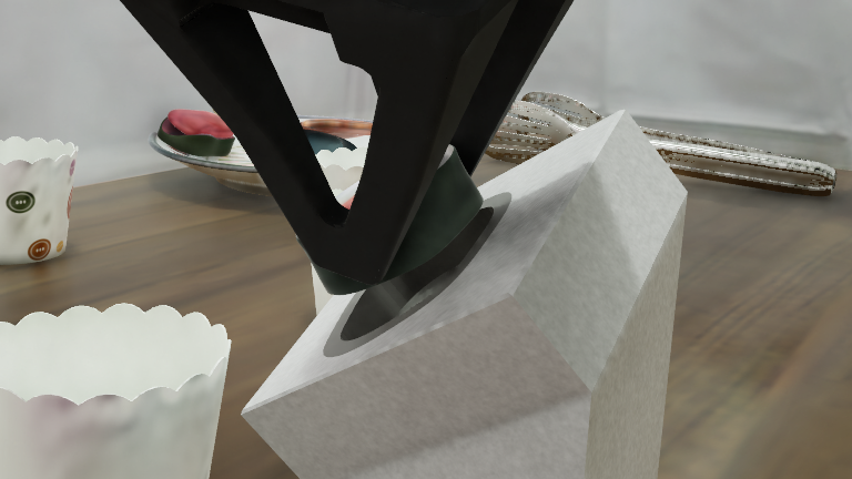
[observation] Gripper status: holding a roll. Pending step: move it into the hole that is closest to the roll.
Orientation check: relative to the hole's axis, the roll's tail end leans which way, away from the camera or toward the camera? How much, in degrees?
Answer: Toward, 3°

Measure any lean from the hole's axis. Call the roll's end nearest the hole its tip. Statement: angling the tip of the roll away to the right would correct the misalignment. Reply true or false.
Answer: true

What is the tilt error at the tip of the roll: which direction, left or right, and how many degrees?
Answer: Left, 10°

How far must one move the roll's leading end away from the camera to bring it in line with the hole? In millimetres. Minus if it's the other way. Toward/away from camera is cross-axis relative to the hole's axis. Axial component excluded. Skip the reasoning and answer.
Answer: 0.9

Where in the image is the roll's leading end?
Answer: (405, 246)

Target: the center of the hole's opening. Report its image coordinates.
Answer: (415, 271)

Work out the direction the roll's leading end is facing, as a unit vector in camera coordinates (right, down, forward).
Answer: [0.47, 0.84, 0.27]

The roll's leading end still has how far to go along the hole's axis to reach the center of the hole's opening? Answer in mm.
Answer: 5.7 mm

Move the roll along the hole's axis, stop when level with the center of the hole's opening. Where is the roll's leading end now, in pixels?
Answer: (422, 266)
